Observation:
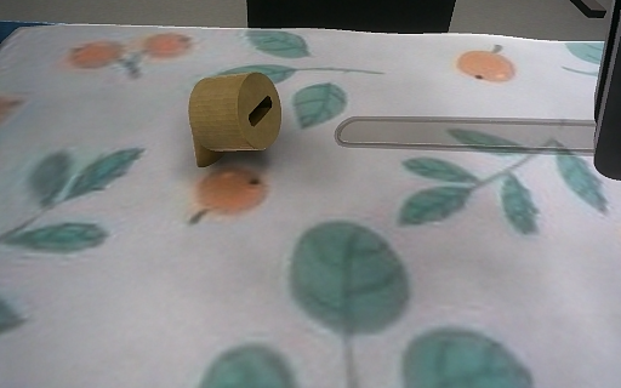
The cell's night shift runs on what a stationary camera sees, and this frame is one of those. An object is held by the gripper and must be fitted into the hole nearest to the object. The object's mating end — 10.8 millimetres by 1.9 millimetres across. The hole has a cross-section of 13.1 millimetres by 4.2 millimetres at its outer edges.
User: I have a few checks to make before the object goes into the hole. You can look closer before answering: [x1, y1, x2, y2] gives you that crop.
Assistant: [190, 0, 500, 310]
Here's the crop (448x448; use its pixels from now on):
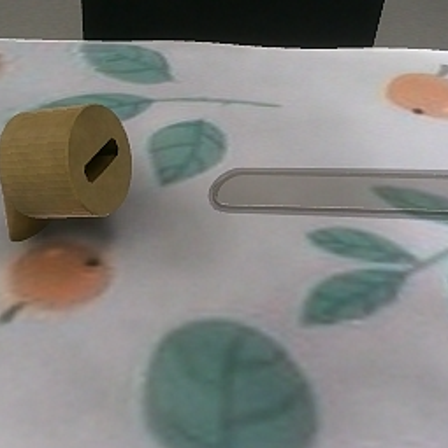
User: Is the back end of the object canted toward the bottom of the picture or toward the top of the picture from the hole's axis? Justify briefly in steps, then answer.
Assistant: Leading end at [210, 189]
30 mm back along its center line: [385, 195]
If it were straight, that would be at [384, 182]
The difference has a component of 14.1 px toward the bottom of the picture
At about 6.42 px/mm, that's 14.1 / 6.42 = 2.2 mm
Its back end leans asin(2.2 / 30) = 4° that way, so its leading end points toward the top of the picture
Final answer: down
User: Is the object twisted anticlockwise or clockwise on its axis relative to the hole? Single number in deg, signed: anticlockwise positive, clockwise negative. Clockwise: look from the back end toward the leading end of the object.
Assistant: 12
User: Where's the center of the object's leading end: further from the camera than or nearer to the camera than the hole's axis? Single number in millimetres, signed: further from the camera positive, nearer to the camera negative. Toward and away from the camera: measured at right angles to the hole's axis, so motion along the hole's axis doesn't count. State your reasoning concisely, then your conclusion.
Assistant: Leading end at [210, 189], hole at [102, 160]
Gap along the axis ≈ 26.5 mm
Pushed straight in, it lands at [88, 194]
Its miss has a component of 15.6 px nearer to the camera
Scale that way ≈ 2.96 px/mm
Offset = 15.6 / 2.96 = 5.3 mm
Final answer: -5.3
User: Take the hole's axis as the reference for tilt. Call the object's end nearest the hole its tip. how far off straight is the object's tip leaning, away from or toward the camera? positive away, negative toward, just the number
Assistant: -2°
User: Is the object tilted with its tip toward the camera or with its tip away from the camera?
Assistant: It's tilted 2° with its tip toward the camera.
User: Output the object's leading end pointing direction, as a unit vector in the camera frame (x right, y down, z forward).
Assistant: [-0.89, -0.09, 0.44]
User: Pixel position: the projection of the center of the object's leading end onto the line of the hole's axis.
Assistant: [221, 152]
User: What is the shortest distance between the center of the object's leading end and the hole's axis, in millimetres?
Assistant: 8.4
